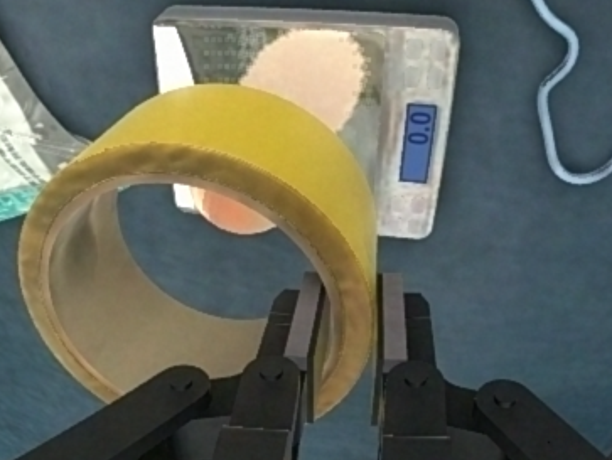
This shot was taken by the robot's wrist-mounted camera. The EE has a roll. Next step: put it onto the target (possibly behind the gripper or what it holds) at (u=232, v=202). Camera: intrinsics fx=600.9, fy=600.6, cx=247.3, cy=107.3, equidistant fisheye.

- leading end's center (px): (226, 226)
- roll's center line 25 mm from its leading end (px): (207, 265)
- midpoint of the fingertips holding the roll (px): (351, 315)
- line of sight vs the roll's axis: 32 degrees
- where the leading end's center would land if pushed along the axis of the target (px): (238, 199)
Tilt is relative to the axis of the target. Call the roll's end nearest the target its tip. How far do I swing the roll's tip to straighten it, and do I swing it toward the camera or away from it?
13°, toward the camera
